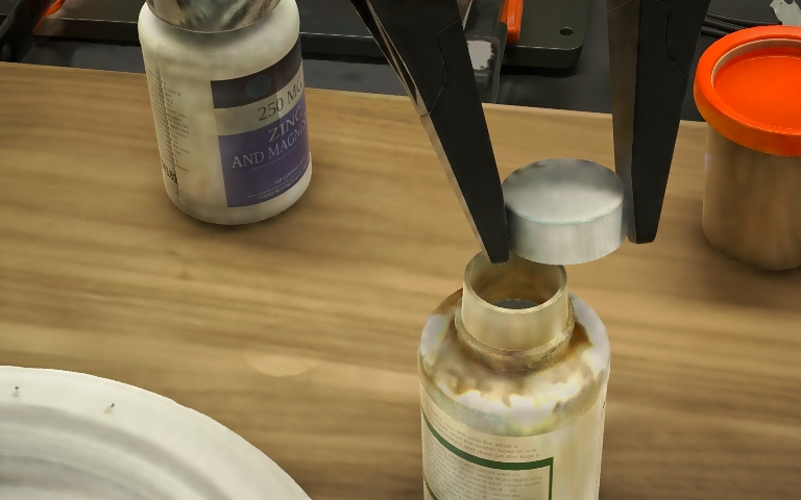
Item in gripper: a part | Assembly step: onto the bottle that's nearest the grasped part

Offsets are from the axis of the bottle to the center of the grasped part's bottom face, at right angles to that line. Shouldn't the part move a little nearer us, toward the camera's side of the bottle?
Yes
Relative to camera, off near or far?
Far
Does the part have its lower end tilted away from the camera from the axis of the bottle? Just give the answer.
no
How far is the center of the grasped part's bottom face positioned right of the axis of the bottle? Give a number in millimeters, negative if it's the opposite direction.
10
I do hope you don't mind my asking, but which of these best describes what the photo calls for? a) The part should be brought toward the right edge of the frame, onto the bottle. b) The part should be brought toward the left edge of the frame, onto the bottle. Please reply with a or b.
b
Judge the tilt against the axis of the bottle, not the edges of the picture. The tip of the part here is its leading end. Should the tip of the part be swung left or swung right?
It should be swung left.
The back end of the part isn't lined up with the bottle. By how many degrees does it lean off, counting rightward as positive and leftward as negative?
-3°
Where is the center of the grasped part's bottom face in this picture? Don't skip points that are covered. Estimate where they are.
(563, 231)
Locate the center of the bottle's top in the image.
(515, 276)
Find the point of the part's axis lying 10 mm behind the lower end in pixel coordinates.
(562, 191)
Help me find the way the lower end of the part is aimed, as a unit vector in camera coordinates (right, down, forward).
[0.07, 0.83, 0.55]
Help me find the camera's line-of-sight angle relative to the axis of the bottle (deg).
46°
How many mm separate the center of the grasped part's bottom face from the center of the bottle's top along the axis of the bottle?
4 mm
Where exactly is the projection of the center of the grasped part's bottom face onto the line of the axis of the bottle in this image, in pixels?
(515, 263)
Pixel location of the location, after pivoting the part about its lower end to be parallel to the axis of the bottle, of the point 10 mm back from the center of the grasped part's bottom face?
(564, 195)
